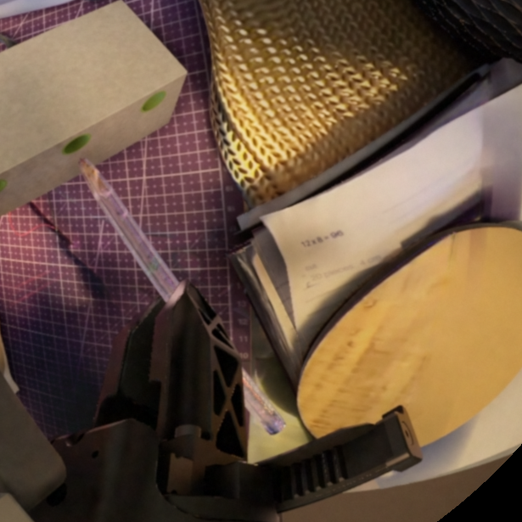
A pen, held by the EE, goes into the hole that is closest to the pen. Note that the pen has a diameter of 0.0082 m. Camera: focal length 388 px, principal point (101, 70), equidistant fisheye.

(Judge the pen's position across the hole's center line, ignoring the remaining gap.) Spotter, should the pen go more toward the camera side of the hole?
Yes
